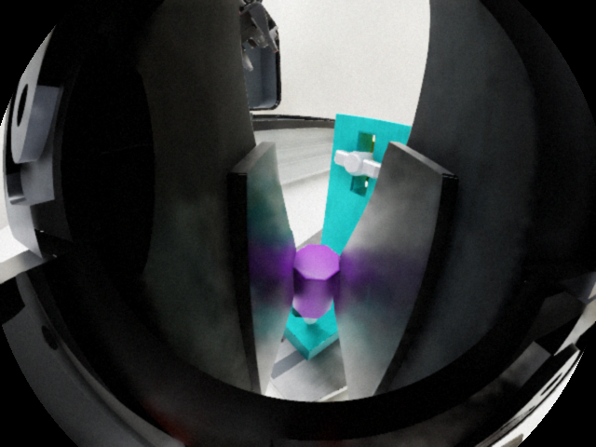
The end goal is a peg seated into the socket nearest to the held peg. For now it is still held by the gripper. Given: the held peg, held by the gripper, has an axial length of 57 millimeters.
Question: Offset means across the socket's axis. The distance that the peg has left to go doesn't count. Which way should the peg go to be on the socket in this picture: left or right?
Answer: left

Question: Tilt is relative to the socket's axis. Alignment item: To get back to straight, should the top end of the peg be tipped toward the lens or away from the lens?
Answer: The top end should be tipped 12° away from the lens.

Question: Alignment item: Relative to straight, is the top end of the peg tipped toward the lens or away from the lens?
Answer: The top end is tipped 12° toward the lens.

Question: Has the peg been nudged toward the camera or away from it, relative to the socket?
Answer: Toward it

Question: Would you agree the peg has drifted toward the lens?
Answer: Yes

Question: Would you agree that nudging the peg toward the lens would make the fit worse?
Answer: Yes

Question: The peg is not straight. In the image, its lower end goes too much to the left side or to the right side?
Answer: right

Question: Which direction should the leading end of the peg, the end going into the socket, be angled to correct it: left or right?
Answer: left
